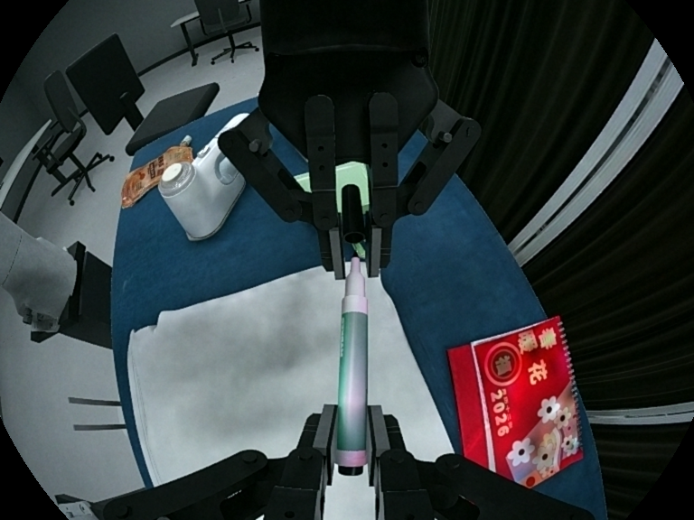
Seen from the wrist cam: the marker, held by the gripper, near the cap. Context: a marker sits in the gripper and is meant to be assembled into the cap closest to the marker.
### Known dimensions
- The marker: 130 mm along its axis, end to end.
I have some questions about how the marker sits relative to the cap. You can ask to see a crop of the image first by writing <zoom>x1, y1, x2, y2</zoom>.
<zoom>310, 200, 410, 300</zoom>
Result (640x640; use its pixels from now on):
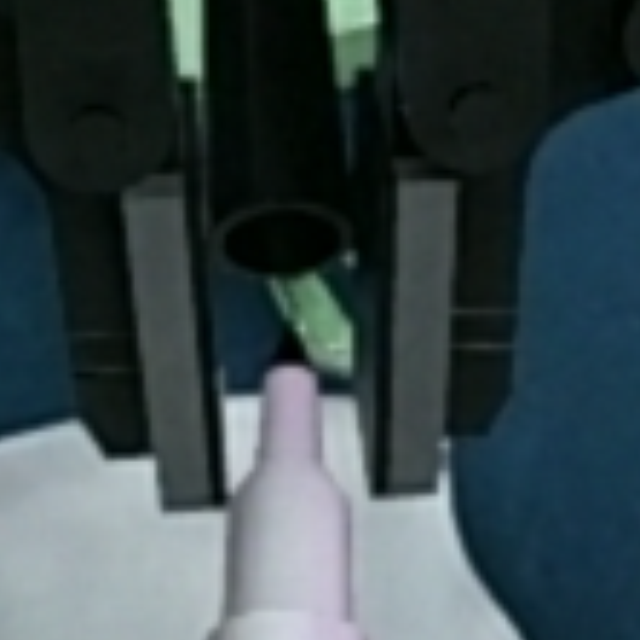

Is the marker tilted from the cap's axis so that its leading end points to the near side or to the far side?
Far side

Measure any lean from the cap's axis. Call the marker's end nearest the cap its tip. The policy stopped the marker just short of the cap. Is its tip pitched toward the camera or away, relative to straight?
Its tip is pitched away from the camera.

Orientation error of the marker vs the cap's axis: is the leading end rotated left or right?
Right

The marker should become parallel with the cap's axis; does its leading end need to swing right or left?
Left
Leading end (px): (291, 331)
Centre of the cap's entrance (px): (281, 243)
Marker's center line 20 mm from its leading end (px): (288, 507)
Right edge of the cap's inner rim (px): (341, 238)
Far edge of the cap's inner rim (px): (283, 273)
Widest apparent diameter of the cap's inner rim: 120 px
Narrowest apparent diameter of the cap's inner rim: 63 px
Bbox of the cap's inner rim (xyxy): [222, 210, 341, 273]
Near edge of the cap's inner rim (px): (279, 210)
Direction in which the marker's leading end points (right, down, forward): [0.03, -0.84, 0.55]
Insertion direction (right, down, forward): [-0.05, -0.89, 0.45]
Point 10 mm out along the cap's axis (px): (287, 328)
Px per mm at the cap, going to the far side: 5.1
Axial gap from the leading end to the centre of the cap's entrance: 10.5 mm
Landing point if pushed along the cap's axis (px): (284, 241)
